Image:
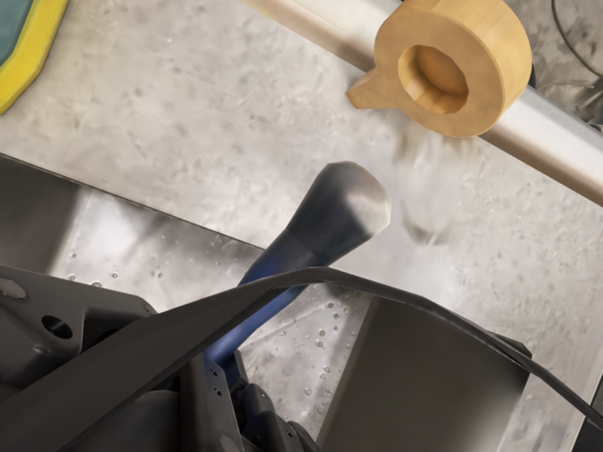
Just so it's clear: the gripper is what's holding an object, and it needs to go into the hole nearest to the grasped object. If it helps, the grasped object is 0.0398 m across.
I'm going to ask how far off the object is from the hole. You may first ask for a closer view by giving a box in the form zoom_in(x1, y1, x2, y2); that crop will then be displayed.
zoom_in(210, 0, 570, 360)
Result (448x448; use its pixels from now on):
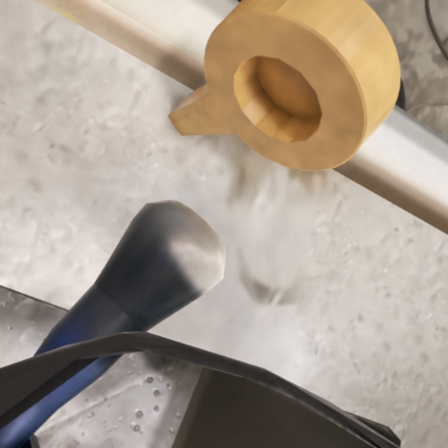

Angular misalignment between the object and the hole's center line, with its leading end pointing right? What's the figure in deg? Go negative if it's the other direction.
+2

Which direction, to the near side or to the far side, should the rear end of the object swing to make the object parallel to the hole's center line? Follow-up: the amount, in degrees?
Near side, 2 degrees

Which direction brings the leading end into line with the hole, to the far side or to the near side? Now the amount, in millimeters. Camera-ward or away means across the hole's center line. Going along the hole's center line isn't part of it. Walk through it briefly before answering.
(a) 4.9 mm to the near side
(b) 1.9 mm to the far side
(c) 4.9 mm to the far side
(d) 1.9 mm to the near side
Leading end at (195, 228), hole at (274, 102)
Gap along the axis ≈ 62.0 mm
Pushed straight in, it lands at (301, 114)
Its miss has a component of 8.5 px to the near side
Scale that way ≈ 1.74 px/mm
Offset = 8.5 / 1.74 = 4.9 mm
=> c

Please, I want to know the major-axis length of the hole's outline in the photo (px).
102 px

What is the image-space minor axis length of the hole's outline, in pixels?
69 px

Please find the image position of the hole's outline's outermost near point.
(300, 71)

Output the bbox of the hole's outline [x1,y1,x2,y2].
[234, 55, 321, 142]

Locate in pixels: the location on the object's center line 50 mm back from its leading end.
(101, 324)

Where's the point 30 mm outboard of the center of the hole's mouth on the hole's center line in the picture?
(225, 154)

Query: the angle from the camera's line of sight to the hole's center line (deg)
54 degrees

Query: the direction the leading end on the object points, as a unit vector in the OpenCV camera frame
[0.70, -0.71, 0.06]
